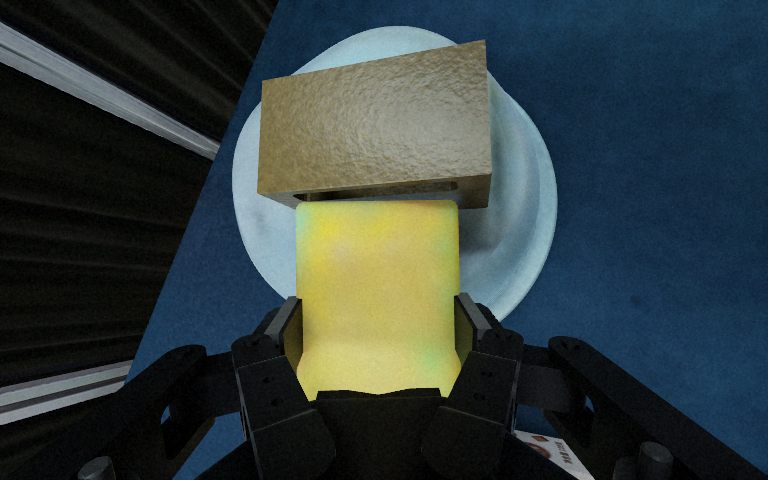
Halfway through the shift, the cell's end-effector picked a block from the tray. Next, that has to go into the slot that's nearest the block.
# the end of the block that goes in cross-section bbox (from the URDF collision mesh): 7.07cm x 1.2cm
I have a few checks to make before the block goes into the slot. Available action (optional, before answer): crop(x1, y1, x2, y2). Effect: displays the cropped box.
crop(150, 100, 530, 480)
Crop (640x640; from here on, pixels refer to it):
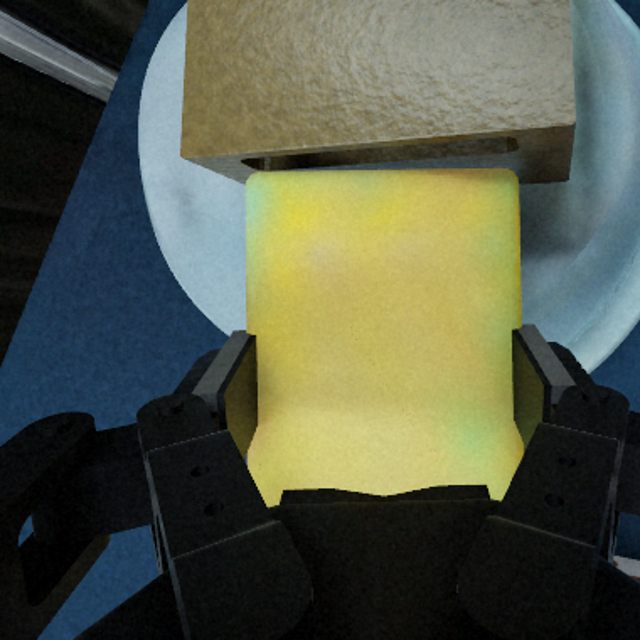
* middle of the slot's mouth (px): (374, 155)
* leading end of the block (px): (382, 170)
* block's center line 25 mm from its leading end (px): (383, 265)
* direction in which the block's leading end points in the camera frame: [-0.01, -1.00, 0.01]
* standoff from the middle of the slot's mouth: 3.0 mm
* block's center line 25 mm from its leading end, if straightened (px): (383, 265)

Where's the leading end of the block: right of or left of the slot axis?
right

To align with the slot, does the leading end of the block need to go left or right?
left

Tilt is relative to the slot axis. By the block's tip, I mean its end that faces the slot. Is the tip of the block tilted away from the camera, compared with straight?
No

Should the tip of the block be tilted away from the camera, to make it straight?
Yes

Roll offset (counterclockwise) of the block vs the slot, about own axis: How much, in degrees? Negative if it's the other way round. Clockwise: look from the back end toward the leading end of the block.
-16

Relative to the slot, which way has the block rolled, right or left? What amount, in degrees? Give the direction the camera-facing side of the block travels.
16° right
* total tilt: 8°
